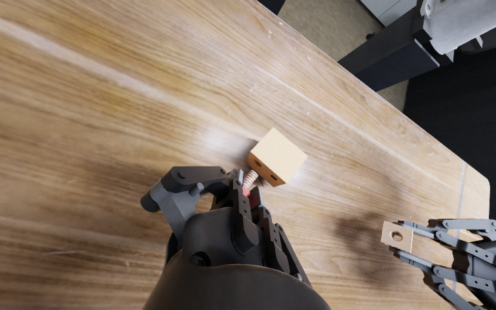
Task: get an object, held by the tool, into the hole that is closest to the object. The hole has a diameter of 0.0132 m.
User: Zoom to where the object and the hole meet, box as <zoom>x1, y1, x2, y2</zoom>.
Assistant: <zoom>200, 120, 300, 220</zoom>
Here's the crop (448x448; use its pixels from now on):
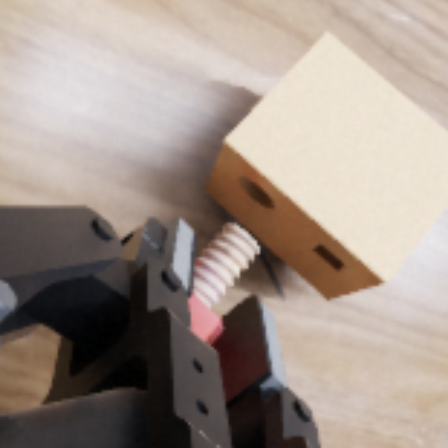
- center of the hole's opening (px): [255, 192]
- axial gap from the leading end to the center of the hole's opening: 11 mm
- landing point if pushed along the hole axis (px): [271, 206]
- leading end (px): [245, 236]
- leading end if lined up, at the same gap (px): [229, 222]
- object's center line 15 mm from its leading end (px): [208, 278]
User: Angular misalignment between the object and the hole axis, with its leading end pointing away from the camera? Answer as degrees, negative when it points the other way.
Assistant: -1
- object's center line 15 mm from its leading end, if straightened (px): [208, 277]
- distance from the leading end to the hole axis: 6 mm
